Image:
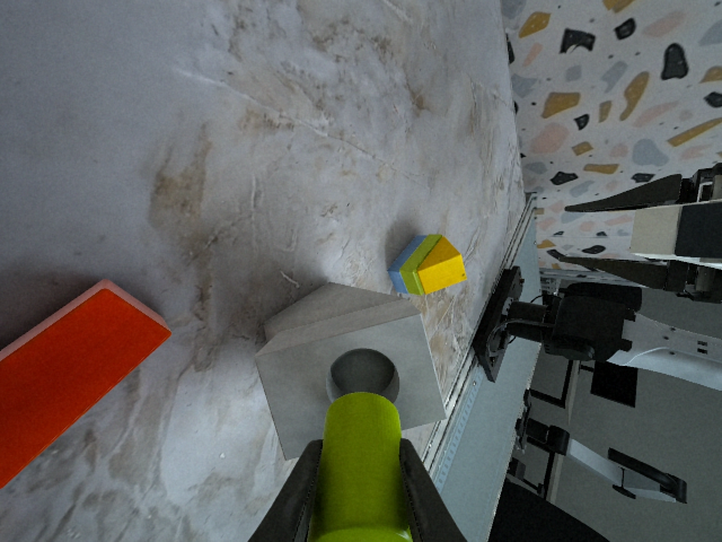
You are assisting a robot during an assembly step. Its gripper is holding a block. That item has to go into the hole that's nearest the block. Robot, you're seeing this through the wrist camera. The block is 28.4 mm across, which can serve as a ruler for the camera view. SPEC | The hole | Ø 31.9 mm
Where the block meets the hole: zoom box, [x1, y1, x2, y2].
[240, 272, 510, 542]
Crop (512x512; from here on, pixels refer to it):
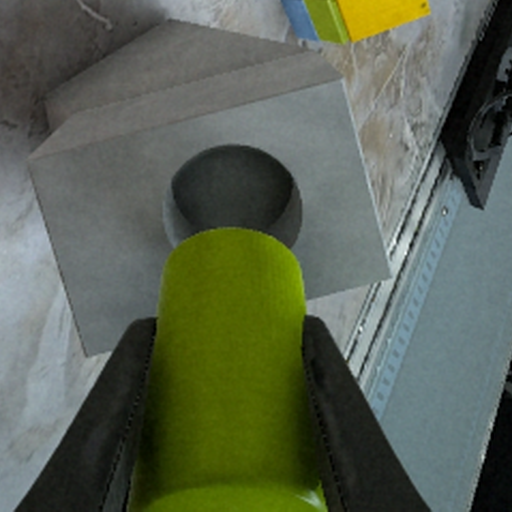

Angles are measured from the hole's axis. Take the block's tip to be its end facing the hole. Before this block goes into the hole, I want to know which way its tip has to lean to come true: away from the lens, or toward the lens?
Away from the lens

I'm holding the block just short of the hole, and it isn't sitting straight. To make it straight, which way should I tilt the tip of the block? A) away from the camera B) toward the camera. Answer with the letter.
A

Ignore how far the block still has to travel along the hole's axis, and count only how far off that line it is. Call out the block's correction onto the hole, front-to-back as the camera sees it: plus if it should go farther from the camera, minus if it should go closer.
-7 mm

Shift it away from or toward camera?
Toward
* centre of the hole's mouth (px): (232, 212)
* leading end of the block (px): (231, 274)
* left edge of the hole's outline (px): (162, 214)
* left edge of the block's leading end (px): (162, 274)
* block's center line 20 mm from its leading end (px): (231, 385)
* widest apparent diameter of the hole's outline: 140 px
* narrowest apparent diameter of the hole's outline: 134 px
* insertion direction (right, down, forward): [-0.01, -0.07, 1.00]
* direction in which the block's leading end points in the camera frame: [0.01, -0.41, 0.91]
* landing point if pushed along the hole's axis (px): (231, 242)
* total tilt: 20°
